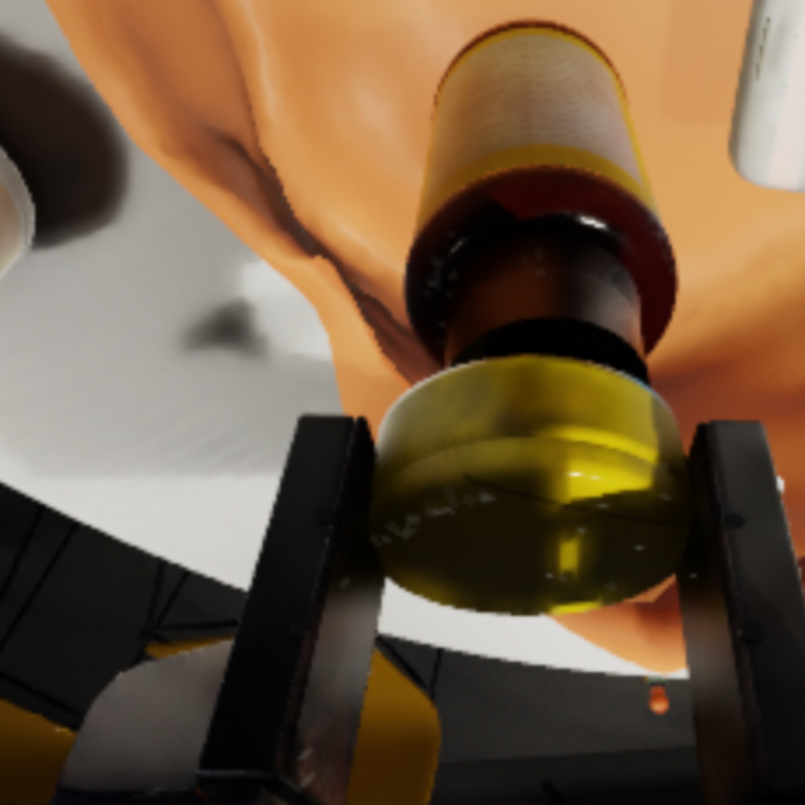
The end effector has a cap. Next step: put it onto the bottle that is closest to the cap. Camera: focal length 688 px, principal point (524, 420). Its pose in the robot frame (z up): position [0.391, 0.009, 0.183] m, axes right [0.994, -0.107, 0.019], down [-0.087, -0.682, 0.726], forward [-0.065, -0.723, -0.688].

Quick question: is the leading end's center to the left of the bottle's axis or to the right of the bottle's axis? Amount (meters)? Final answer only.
left, 0.0029 m
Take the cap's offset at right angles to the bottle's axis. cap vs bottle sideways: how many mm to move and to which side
2.9 mm, right
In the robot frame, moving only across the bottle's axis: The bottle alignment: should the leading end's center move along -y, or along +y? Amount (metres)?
-y, 0.0069 m
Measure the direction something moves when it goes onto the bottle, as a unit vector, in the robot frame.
[0.00, 0.00, -1.00]
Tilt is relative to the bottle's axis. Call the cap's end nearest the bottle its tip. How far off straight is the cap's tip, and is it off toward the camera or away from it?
7°, toward the camera
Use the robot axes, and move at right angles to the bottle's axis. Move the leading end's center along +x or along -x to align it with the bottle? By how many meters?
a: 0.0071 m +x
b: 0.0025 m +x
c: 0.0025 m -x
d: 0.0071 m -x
b
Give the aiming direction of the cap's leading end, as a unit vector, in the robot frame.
[0.02, 0.12, -0.99]
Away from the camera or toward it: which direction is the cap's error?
Toward the camera.
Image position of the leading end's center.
(528, 455)
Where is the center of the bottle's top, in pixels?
(546, 399)
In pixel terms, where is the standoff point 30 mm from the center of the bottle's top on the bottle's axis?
(555, 564)
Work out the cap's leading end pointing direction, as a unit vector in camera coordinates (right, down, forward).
[-0.01, -0.80, 0.60]
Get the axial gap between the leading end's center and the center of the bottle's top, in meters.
0.0173 m
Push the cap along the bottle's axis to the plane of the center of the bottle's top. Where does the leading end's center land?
(526, 368)
